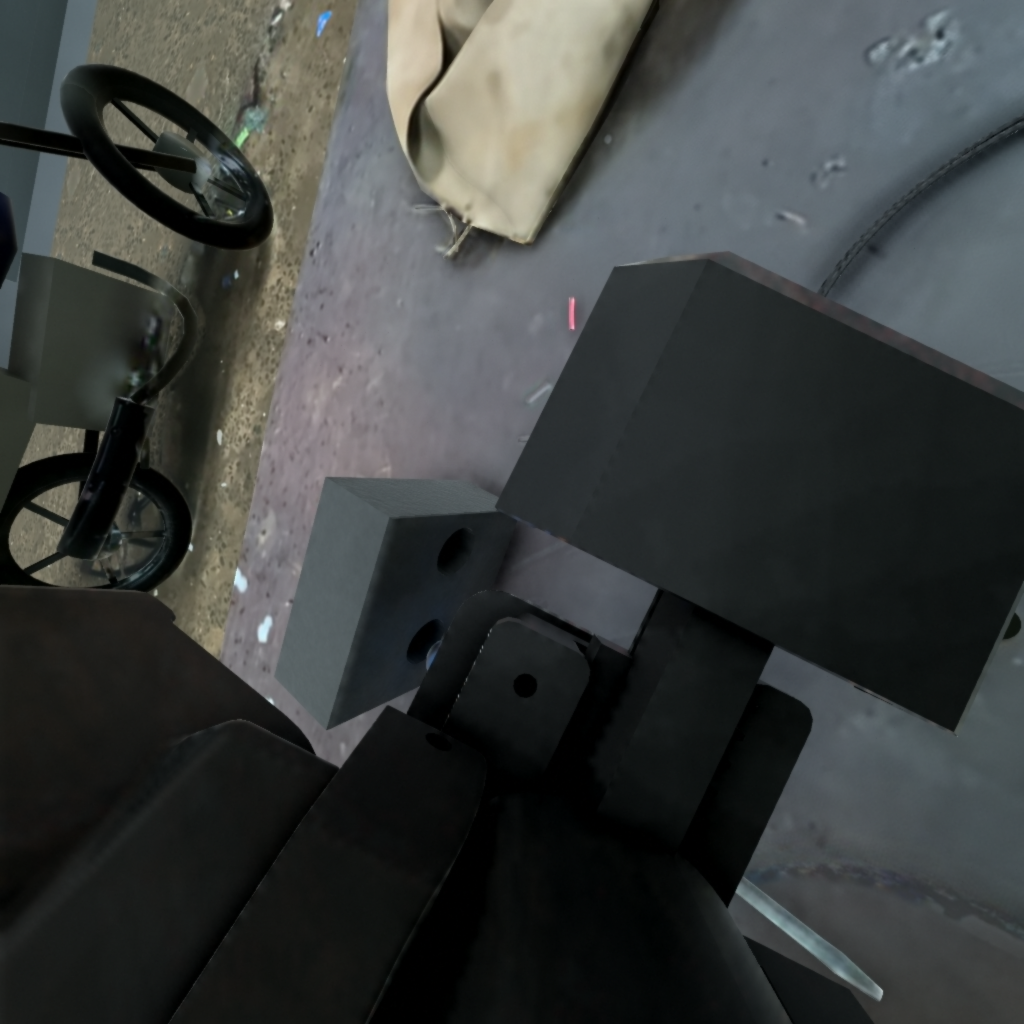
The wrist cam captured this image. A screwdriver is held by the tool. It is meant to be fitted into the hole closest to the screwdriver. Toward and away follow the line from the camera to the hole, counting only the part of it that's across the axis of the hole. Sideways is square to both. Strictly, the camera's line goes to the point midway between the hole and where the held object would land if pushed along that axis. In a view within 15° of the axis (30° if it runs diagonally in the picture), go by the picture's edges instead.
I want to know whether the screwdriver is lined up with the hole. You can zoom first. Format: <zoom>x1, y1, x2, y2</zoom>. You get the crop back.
<zoom>380, 600, 480, 700</zoom>
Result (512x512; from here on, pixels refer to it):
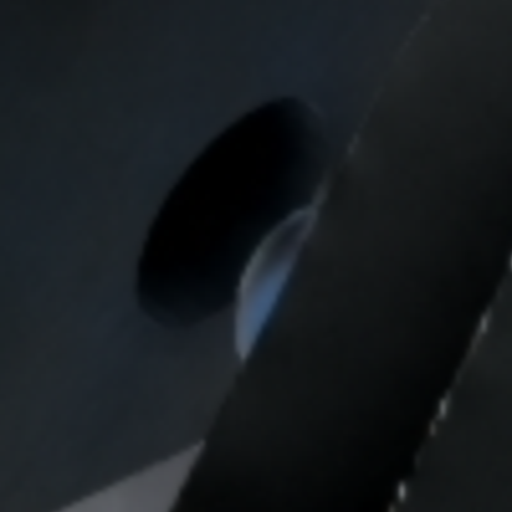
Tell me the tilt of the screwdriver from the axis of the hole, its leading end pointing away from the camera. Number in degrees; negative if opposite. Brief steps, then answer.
If it were straight, the screwdriver would be seen about 63° from end-on
It's seen about 59° from end-on
Its rear end leans 63 - 59 = 4° towards the camera, so its leading end points away from the camera
So: 4
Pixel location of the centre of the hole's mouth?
(235, 212)
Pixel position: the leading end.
(283, 259)
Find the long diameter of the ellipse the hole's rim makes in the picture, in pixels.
275 px
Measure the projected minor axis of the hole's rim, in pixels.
126 px
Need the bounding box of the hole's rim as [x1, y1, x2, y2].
[135, 97, 329, 329]
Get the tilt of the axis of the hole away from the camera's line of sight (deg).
61°
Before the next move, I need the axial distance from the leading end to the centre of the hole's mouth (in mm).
5.2 mm
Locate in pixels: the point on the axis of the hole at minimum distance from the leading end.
(287, 252)
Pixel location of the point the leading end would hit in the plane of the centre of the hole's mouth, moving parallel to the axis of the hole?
(231, 219)
